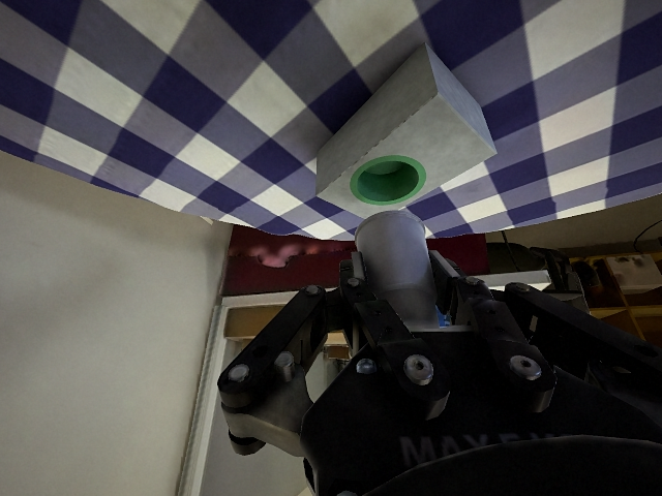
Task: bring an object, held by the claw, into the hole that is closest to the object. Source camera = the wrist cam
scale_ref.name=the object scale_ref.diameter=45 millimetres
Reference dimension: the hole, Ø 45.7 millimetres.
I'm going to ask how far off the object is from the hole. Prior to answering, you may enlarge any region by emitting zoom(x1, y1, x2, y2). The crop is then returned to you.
zoom(250, 60, 580, 390)
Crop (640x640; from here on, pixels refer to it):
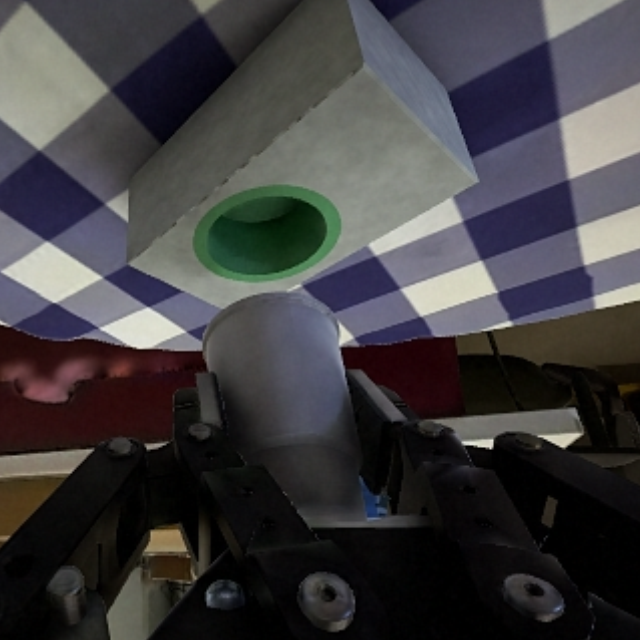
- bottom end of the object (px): [269, 340]
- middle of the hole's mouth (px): [265, 239]
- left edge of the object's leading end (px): [202, 350]
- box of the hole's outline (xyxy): [206, 196, 326, 275]
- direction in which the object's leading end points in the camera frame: [0.01, -0.78, 0.63]
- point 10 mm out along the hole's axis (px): [267, 260]
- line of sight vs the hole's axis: 50.8°
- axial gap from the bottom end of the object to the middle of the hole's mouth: 48.1 mm
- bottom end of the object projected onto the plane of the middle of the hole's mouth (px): [257, 228]
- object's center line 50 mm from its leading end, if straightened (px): [284, 489]
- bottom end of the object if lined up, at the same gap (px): [277, 349]
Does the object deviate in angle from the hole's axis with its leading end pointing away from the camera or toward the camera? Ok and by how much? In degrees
away, 12.0°
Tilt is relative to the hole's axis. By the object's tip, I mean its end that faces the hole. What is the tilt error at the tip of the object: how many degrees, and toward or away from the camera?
12.0° away from the camera
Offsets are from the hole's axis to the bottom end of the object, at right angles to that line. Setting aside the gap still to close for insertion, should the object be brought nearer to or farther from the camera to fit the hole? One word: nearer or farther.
farther
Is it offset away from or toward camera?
Toward
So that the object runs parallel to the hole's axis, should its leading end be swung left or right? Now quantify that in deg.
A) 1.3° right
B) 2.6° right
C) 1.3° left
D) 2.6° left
B
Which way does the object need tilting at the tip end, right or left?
Right
